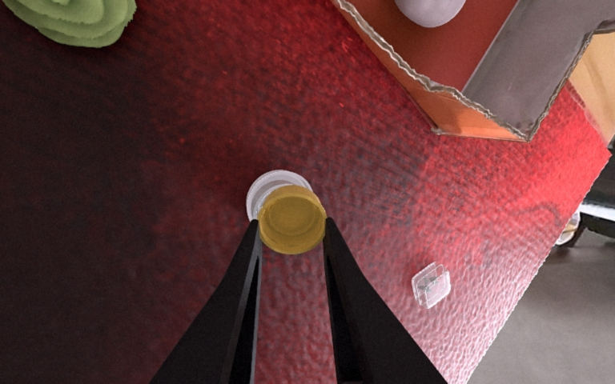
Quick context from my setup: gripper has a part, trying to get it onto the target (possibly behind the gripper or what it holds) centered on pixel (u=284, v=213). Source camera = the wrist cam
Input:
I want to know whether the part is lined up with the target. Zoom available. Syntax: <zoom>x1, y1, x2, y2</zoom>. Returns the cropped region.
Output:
<zoom>220, 130, 390, 300</zoom>
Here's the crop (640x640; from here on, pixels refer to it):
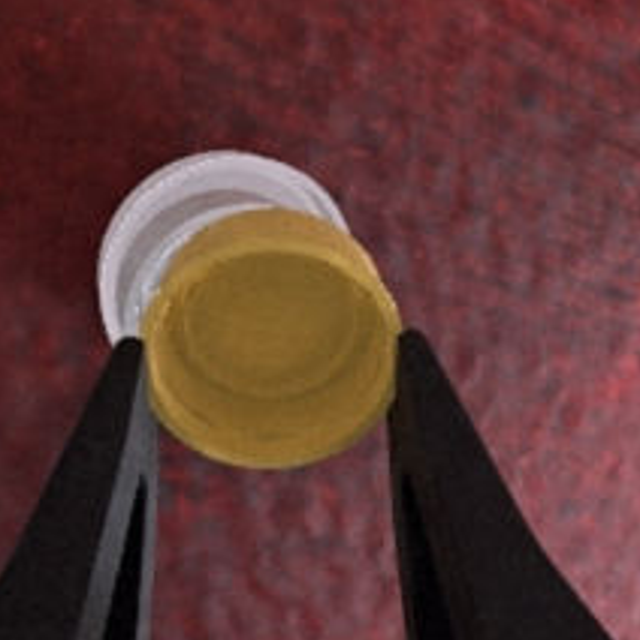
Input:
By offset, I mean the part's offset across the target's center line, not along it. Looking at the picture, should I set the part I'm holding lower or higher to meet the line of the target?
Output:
lower
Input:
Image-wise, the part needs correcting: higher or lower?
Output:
Lower
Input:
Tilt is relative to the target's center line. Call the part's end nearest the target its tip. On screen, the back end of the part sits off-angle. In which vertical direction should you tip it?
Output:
Up
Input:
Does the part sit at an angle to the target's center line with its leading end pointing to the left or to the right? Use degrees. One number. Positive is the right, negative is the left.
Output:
18
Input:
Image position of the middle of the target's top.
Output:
[242, 316]
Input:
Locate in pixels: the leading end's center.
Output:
[271, 309]
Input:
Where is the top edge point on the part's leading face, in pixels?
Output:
[269, 204]
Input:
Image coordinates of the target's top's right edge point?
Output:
[350, 299]
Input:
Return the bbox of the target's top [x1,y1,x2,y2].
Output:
[124, 204, 350, 422]
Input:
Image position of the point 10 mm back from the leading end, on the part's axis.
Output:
[272, 347]
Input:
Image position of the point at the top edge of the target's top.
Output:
[238, 202]
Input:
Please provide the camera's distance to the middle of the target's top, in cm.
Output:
13.0 cm
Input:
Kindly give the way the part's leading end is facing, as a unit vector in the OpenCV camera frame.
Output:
[-0.07, -0.39, 0.92]
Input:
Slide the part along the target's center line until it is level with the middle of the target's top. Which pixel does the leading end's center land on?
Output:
[241, 276]
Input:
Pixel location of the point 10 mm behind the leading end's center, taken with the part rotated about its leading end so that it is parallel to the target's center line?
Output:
[297, 337]
